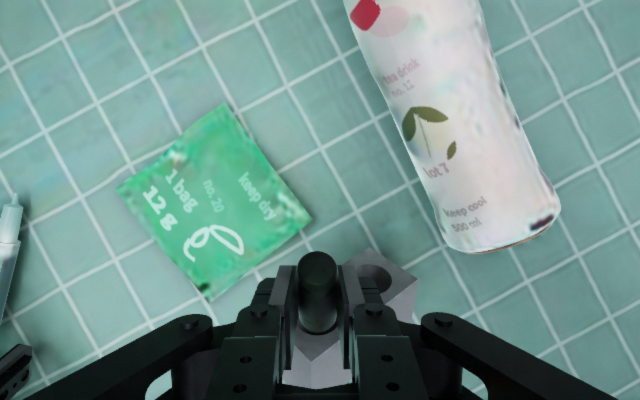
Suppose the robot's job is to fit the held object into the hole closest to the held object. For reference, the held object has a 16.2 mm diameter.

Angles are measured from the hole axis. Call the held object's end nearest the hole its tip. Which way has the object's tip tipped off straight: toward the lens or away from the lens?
Away from the lens, by 18.9°.

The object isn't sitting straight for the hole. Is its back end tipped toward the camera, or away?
Toward

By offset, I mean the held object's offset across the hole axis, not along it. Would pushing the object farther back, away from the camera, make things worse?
No

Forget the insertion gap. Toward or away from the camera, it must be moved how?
Away from the camera

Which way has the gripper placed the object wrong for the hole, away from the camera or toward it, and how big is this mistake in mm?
Toward the camera, 10.1 mm.
